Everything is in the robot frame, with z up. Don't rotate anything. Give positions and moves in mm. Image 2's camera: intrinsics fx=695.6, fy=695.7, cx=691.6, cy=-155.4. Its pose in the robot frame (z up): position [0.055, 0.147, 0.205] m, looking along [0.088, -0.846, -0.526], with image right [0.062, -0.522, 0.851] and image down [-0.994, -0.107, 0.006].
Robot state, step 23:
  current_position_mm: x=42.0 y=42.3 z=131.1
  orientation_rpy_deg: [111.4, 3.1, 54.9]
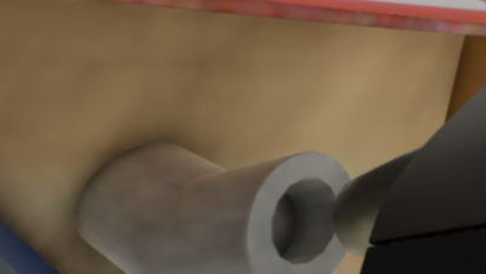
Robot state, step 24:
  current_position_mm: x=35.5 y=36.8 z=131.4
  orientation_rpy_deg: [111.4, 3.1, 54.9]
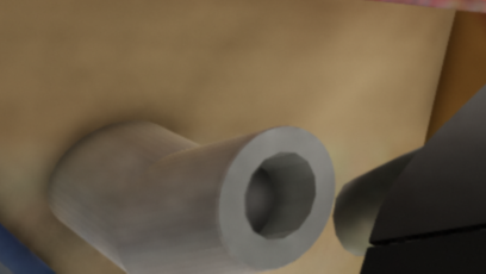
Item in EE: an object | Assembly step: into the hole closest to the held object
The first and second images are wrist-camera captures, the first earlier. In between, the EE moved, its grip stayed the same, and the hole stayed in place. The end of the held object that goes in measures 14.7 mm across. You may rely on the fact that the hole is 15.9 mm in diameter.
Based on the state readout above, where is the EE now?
x=35.5 y=36.8 z=131.4
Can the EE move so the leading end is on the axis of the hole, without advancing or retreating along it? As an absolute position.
x=41.7 y=35.5 z=128.9
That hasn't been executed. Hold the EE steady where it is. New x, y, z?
x=35.5 y=36.8 z=131.4
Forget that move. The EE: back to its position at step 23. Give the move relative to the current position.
x=6.5 y=5.5 z=-0.3
